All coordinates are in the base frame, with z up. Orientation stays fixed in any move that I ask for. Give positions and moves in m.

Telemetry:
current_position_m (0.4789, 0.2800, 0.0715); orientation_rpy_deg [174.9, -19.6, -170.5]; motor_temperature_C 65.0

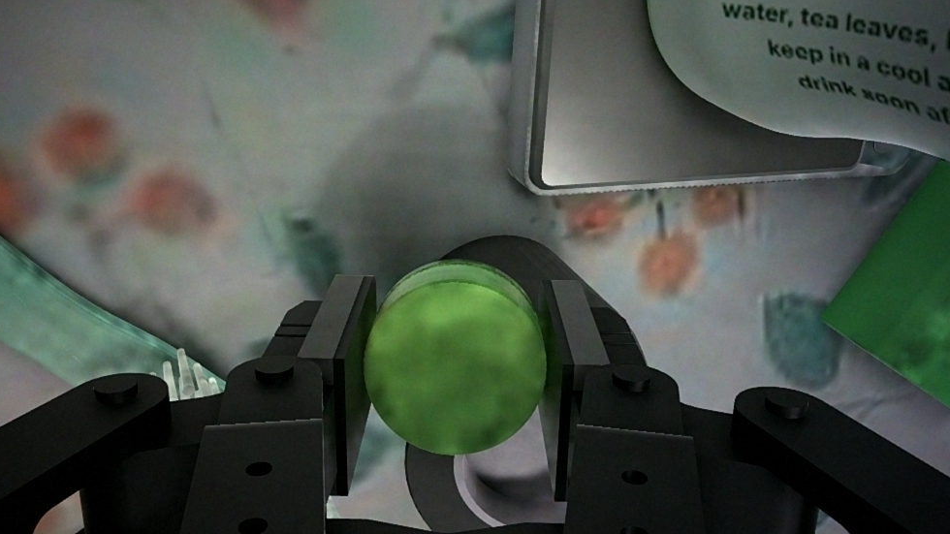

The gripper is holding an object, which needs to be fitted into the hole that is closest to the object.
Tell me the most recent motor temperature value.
65.0 C
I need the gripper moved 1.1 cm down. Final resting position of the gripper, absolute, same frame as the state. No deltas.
(0.4789, 0.2800, 0.0605)
